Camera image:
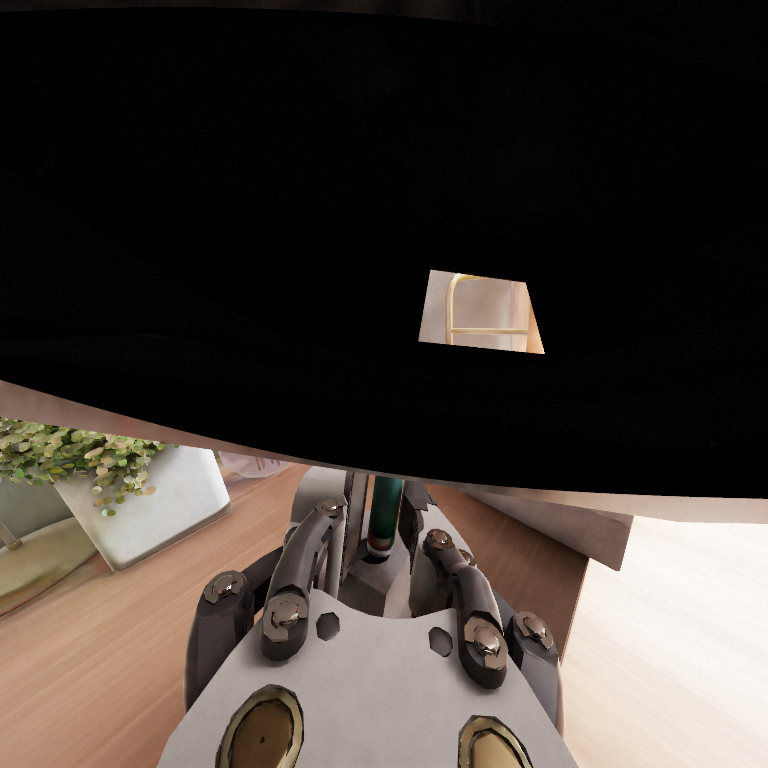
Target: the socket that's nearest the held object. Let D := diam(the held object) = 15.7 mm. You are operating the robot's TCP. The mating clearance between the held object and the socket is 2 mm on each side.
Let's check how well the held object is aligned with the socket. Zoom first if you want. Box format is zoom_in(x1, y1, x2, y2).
zoom_in(310, 460, 430, 580)
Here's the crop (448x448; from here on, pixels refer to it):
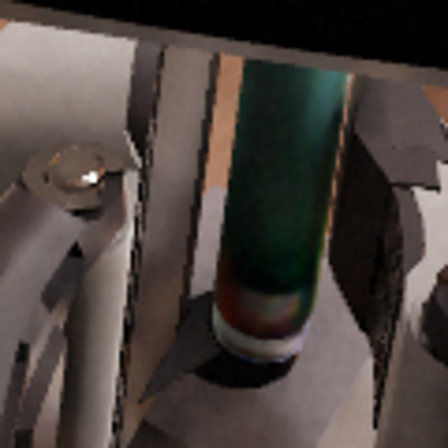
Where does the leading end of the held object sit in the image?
(259,326)
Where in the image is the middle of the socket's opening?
(235,336)
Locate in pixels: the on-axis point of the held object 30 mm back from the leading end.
(286,140)
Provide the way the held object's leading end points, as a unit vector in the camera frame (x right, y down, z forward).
[-0.13, 0.98, 0.12]
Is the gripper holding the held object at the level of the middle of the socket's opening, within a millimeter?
yes
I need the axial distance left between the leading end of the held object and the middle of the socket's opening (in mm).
0.7 mm
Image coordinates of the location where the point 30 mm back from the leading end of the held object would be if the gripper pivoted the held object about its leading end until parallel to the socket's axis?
(287,139)
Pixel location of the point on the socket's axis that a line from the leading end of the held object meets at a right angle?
(235,331)
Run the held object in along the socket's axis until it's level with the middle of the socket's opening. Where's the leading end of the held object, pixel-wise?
(259,330)
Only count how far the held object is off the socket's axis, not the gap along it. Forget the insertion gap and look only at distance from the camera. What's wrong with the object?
Too far from the camera.
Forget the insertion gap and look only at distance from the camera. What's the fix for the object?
Move it toward the camera.
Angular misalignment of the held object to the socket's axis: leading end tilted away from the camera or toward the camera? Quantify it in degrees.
0 degrees
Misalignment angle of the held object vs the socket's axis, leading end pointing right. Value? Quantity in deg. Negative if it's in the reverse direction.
0
